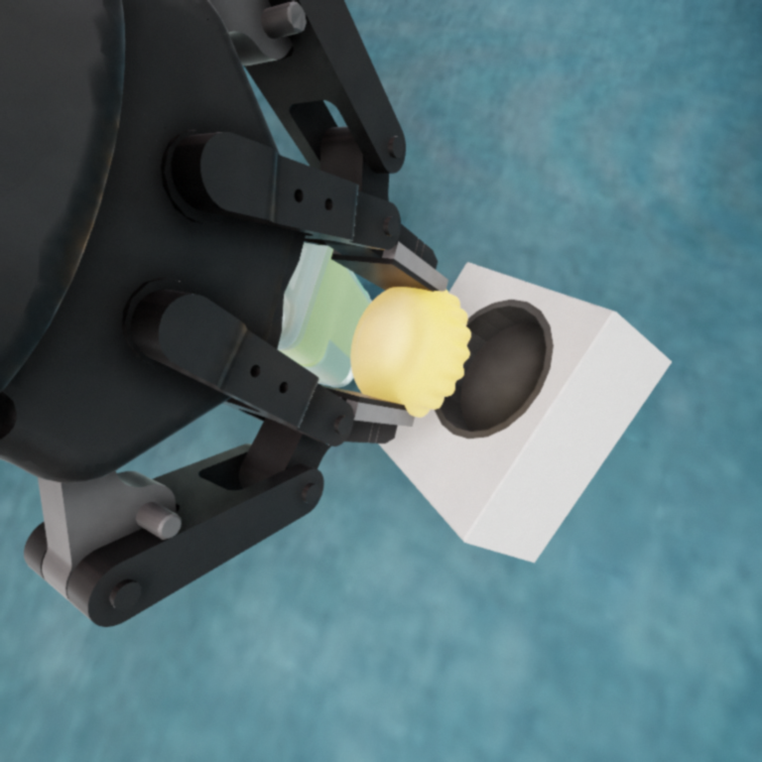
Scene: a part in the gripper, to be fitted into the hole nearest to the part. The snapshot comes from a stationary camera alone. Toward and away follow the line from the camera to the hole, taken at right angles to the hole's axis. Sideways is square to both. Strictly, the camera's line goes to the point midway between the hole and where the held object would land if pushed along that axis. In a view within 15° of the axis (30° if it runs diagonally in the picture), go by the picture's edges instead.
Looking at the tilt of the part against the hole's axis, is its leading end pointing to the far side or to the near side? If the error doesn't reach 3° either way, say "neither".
Far side
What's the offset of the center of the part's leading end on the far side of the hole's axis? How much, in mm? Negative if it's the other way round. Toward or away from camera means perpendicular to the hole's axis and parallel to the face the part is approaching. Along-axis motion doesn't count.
8.7
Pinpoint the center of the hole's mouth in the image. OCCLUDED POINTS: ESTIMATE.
(486, 367)
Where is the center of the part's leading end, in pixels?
(423, 354)
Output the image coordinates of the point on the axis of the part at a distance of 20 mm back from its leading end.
(380, 339)
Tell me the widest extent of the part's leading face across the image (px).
128 px
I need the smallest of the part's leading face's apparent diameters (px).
88 px
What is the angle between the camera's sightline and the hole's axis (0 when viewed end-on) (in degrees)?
47°
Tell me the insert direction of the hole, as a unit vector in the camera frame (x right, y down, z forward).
[0.75, 0.37, 0.55]
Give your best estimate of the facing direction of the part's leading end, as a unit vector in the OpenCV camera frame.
[0.74, 0.20, 0.64]
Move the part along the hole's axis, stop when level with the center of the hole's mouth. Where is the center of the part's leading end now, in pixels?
(461, 376)
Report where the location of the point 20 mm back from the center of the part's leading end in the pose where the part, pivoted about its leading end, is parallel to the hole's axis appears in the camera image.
(379, 329)
